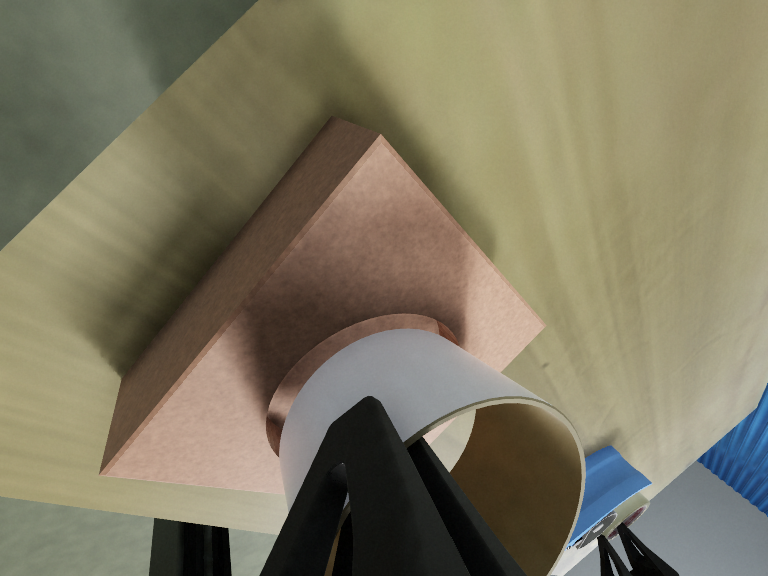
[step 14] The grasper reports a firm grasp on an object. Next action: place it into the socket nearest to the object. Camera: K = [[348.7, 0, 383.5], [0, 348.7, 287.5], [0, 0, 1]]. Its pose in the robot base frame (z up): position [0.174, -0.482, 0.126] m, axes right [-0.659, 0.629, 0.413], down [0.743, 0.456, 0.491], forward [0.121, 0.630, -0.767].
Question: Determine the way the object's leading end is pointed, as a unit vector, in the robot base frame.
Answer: [0.21, 0.22, -0.95]

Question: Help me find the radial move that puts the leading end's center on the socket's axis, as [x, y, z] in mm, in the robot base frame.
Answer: [-1.6, -3.6, 0.0]

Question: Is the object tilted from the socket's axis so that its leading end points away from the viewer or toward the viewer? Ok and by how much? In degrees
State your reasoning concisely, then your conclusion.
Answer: Leading end at (391, 431)
10 mm back along its center line: (402, 448)
If it were straight, that would be at (403, 454)
The difference has a component of 4.2 px toward the viewer
At about 1.47 px/mm, that's 4.2 / 1.47 = 2.9 mm
Its rear end leans asin(2.9 / 10) = 17° that way, so its leading end points away from the viewer
Answer: 17° away

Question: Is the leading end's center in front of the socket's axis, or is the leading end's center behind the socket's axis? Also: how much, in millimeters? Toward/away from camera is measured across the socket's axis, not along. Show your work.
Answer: Leading end at (391, 431), socket at (374, 400)
Gap along the axis ≈ 12.7 mm
Pushed straight in, it lands at (377, 405)
Its miss has a component of 6.0 px away from the viewer
Scale that way ≈ 1.54 px/mm
Offset = 6.0 / 1.54 = 3.9 mm
Answer: 3.9 mm behind

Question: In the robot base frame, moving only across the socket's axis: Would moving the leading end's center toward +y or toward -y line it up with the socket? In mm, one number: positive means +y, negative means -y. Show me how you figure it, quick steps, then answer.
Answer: Move to the right ≈ -0.2 mm, along [-0.89, 0.45, 0.00]
Move away from the viewer ≈ -3.9 mm, along [0.45, 0.89, 0.00]
y: -0.2 × 0.45 + -3.9 × 0.89 = -3.6 mm
Answer: -3.6

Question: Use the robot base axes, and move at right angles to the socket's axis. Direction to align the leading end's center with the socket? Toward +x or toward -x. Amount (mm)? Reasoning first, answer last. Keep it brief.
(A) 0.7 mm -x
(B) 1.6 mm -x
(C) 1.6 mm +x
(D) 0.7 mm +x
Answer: Move to the right ≈ -0.2 mm, along [-0.89, 0.45, 0.00]
Move away from the viewer ≈ -3.9 mm, along [0.45, 0.89, 0.00]
x: -0.2 × -0.89 + -3.9 × 0.45 = -1.6 mm
Answer: B

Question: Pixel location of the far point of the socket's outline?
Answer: (399, 447)

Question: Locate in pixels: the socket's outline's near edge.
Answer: (337, 332)

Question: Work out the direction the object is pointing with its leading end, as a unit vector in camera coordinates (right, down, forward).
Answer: [-0.39, -0.22, 0.89]
